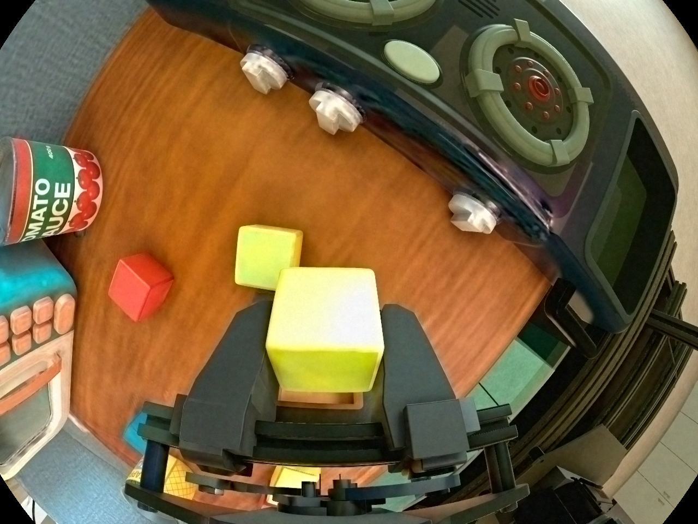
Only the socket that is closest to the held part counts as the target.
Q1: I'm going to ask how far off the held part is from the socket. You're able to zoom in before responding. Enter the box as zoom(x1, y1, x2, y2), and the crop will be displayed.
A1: zoom(220, 240, 460, 480)
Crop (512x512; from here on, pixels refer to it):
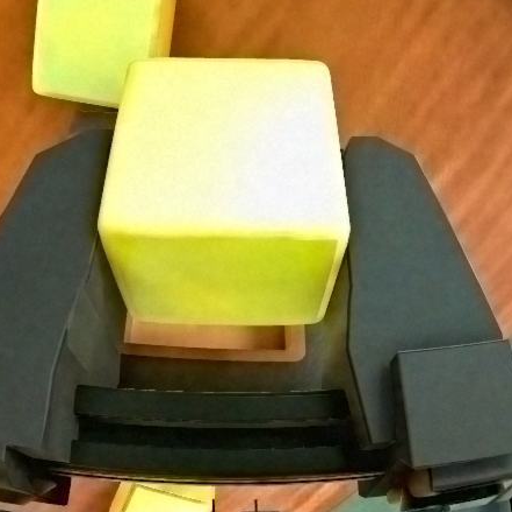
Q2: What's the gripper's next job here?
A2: Swing the held part's tail end 5° further from the camera, pivoting on its leading end. Shift the held part 4 mm to the left and 6 mm further from the camera. Then slide it straight in.
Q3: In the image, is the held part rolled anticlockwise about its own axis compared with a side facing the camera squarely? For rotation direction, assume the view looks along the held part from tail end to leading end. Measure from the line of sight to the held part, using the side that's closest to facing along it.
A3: no
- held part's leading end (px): (227, 246)
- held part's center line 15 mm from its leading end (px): (225, 195)
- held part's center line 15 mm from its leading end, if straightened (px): (226, 188)
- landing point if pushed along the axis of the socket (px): (229, 299)
